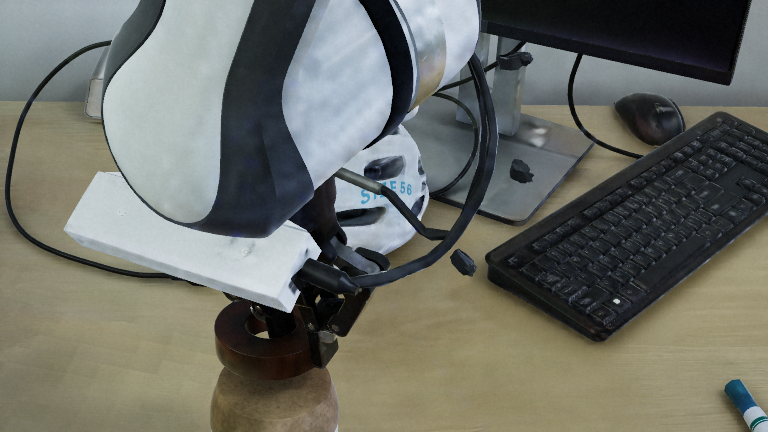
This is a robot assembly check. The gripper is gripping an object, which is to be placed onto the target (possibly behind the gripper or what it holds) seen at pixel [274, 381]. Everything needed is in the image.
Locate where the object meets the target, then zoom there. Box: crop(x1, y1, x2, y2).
crop(210, 242, 400, 432)
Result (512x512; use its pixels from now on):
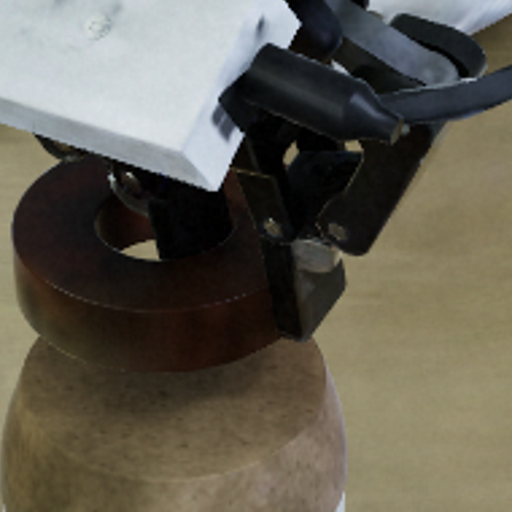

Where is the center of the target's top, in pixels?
(174, 376)

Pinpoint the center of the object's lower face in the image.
(168, 280)

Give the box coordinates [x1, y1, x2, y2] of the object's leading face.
[14, 194, 320, 375]

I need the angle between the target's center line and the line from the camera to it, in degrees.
48.5°

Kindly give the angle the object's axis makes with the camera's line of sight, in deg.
53.9°

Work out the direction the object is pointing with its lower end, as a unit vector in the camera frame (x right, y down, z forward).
[-0.02, 0.87, 0.49]

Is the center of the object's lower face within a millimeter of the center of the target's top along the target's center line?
No

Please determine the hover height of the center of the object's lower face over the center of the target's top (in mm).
20 mm

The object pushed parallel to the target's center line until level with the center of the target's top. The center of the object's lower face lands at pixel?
(168, 341)

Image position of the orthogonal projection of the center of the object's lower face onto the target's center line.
(174, 315)

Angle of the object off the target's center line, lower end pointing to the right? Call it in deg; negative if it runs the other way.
1.6

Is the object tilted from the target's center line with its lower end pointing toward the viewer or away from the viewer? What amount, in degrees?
Toward, 3.5°

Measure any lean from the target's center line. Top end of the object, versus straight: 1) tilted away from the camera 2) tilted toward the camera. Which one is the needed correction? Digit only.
2

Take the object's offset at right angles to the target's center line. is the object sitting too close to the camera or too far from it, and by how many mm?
too far from the camera, 13 mm
